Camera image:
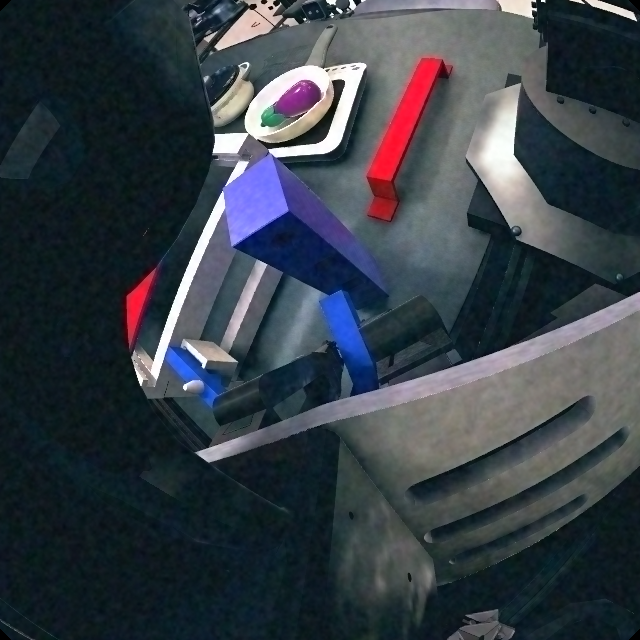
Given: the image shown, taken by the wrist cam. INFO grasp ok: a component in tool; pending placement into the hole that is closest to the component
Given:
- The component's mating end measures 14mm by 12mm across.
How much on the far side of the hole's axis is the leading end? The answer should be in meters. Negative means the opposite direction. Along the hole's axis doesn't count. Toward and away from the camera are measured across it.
-0.010

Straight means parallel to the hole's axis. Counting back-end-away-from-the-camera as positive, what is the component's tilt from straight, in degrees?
9 degrees

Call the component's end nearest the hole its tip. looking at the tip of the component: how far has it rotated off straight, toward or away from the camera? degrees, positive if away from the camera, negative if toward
-9°

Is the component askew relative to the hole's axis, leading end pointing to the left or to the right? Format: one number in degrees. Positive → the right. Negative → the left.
-5

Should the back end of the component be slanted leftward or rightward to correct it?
It should be slanted leftward.

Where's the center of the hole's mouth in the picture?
(324, 266)

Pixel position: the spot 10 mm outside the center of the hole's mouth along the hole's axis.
(328, 281)

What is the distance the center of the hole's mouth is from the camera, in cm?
18.5 cm

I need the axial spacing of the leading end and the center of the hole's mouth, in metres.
0.024

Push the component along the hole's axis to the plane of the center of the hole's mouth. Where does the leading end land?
(321, 259)
